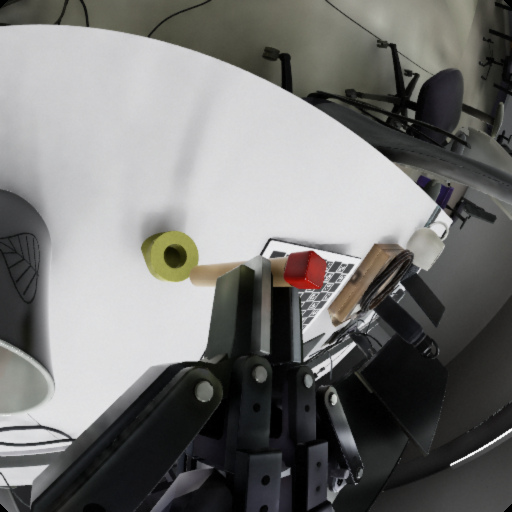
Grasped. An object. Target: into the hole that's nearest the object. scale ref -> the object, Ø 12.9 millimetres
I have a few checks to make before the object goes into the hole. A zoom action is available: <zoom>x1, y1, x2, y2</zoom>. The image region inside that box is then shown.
<zoom>130, 220, 230, 320</zoom>
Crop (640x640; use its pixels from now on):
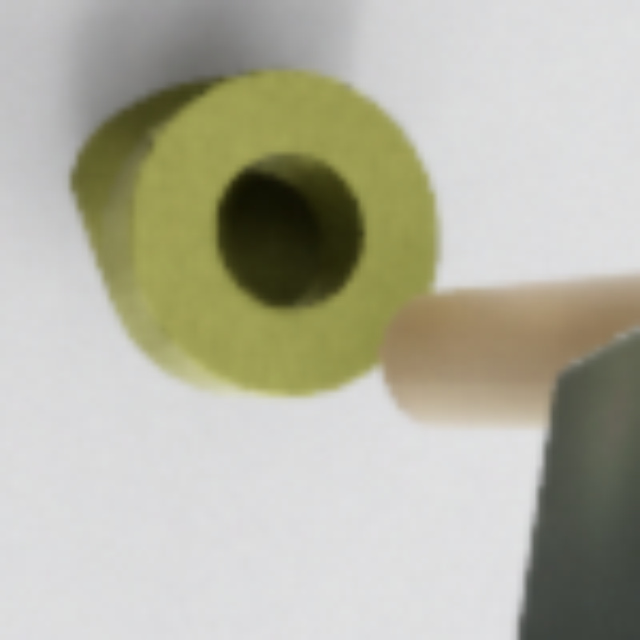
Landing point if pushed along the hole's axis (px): (373, 365)
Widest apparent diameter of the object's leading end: 138 px
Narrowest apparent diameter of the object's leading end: 121 px
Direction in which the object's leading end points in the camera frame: [-0.65, 0.09, 0.76]
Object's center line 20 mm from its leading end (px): (551, 354)
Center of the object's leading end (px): (442, 359)
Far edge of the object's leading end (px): (500, 345)

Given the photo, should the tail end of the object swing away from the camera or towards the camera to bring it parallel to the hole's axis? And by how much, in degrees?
Towards, 5.0 degrees

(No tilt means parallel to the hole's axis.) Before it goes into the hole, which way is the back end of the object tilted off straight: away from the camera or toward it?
The back end is tilted 5.0° away from the camera.
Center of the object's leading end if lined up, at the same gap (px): (350, 208)
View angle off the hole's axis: 17.4 degrees
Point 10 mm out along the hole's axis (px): (318, 220)
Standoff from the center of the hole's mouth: 19.9 mm
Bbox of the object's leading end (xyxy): [380, 290, 502, 428]

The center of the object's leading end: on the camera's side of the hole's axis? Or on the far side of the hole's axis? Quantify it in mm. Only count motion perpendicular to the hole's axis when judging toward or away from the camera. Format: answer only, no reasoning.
Far side, 5.9 mm
